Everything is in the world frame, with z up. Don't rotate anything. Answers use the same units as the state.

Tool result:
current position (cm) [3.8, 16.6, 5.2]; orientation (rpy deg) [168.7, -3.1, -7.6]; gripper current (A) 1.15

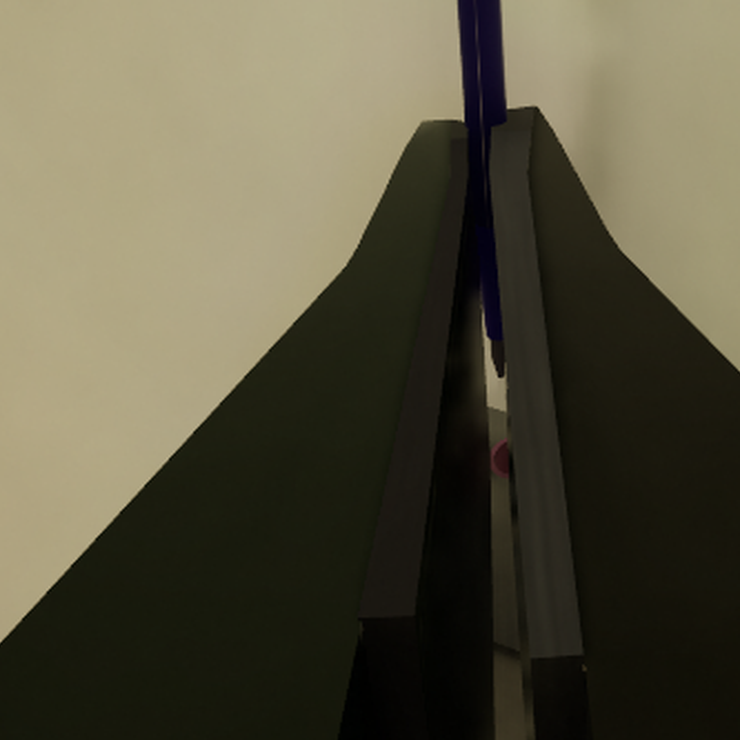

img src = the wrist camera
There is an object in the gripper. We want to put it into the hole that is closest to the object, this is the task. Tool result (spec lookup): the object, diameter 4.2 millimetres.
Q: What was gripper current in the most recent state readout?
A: 1.15 A
